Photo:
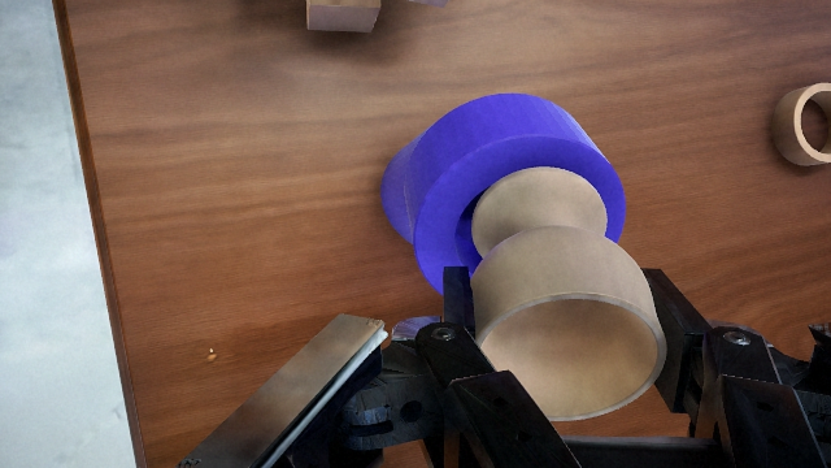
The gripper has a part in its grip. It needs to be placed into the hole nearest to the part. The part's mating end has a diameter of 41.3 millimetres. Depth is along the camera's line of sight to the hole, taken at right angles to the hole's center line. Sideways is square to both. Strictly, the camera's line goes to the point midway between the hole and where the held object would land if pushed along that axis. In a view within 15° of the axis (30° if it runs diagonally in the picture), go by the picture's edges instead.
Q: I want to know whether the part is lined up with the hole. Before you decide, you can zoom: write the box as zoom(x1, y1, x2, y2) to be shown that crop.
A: zoom(290, 50, 660, 420)
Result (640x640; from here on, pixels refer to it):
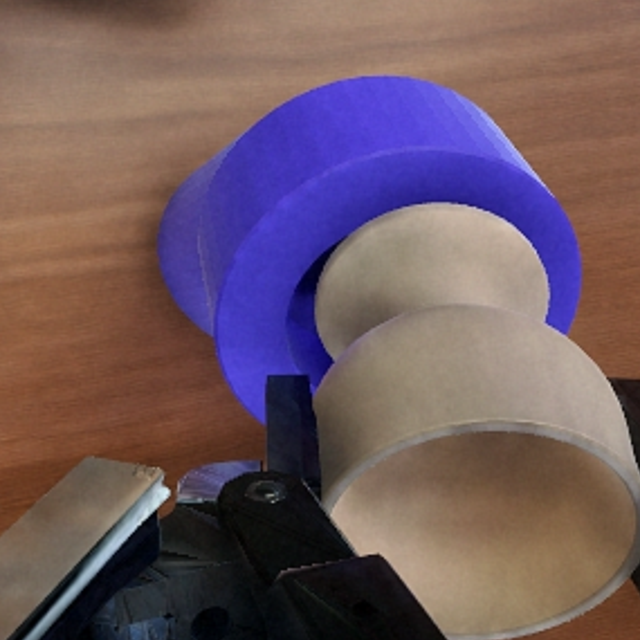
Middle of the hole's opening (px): (399, 317)
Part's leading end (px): (428, 296)
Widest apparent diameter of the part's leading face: 230 px
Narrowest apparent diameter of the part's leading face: 180 px
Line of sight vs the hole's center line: 38°
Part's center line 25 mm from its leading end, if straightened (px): (470, 381)
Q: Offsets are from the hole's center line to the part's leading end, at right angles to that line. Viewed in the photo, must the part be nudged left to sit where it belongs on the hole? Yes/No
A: Yes
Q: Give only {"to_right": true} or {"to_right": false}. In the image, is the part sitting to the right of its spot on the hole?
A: {"to_right": true}
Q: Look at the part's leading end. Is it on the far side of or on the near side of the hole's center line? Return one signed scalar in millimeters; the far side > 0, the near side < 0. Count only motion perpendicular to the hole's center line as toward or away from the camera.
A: -5.0
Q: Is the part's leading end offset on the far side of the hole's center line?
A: No
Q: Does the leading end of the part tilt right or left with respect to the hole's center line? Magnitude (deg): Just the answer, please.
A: 9° right
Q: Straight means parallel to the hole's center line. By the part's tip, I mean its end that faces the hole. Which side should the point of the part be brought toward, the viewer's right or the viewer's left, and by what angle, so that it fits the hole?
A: The viewer's left, 9°
